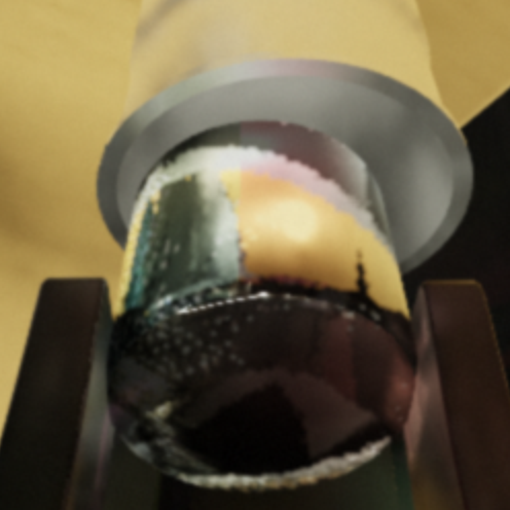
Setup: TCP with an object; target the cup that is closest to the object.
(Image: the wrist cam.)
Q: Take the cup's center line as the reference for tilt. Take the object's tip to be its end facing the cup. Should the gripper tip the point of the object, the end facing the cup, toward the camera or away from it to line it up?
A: Toward the camera
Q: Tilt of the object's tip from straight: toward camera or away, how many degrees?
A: Away, 10°
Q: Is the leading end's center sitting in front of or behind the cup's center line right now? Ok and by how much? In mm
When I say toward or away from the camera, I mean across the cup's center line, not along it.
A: in front, 1 mm
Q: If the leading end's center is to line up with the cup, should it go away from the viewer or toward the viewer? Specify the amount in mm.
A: away, 1 mm
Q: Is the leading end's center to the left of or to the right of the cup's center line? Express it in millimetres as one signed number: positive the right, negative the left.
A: -4
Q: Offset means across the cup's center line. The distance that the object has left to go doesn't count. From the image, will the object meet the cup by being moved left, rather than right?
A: No
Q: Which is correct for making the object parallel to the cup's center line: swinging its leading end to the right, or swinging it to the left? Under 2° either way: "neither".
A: neither
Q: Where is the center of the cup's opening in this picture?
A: (286, 198)
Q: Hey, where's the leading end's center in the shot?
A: (259, 219)
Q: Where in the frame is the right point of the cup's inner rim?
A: (452, 193)
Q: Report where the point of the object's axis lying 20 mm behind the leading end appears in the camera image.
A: (261, 327)
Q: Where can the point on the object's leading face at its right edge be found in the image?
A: (382, 214)
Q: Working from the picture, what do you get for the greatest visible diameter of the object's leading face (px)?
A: 249 px
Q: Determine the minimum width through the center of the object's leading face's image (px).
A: 190 px
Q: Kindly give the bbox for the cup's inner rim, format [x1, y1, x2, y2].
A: [116, 75, 451, 293]
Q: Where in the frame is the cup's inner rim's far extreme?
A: (286, 294)
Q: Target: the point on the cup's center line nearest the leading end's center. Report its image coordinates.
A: (287, 221)
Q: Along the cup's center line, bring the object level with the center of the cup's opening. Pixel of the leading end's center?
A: (259, 197)
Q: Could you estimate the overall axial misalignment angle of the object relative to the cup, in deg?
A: 10°
